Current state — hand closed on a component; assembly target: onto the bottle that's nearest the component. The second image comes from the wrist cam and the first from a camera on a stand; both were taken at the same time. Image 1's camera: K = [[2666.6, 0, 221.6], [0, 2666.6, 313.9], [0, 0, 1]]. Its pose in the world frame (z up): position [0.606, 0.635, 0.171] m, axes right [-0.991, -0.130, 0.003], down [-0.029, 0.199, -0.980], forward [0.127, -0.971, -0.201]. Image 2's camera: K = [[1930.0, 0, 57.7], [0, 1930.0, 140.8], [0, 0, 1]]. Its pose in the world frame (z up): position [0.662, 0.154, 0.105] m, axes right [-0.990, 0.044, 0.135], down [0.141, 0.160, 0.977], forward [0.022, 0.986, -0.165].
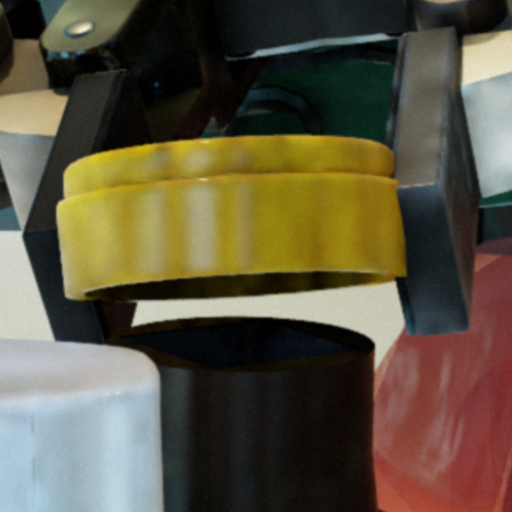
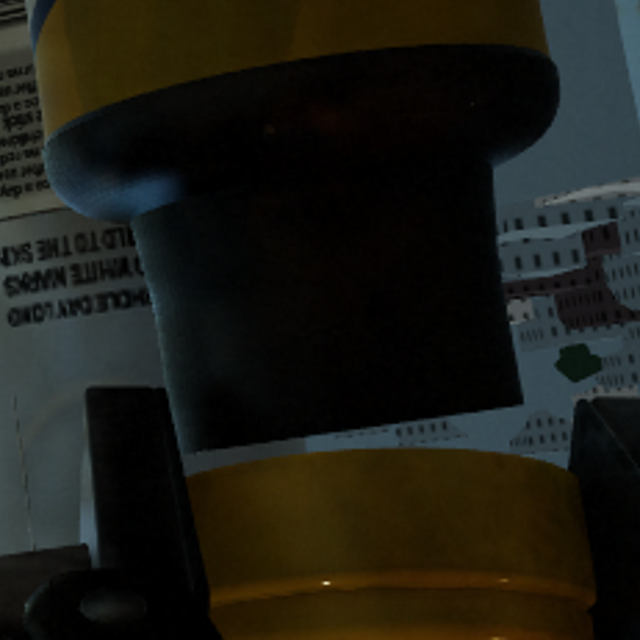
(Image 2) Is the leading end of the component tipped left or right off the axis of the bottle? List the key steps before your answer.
Leading end at (354, 505)
10 mm back along its center line: (363, 618)
If it were straight, that would be at (372, 618)
The difference has a component of 7.8 px left
At about 11.41 px/mm, that's 7.8 / 11.41 = 0.7 mm
Its back end leans asin(0.7 / 10) = 4° that way, so its leading end points right
Answer: Right

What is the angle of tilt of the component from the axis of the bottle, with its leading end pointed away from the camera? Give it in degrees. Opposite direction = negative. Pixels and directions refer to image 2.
15
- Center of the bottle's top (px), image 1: (240, 341)
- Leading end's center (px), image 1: (235, 286)
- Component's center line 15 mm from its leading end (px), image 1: (228, 159)
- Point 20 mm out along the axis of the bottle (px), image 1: (241, 172)
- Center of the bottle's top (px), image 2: (348, 431)
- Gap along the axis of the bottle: 6.5 mm
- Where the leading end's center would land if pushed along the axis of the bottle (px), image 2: (342, 432)
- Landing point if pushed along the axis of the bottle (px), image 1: (235, 341)
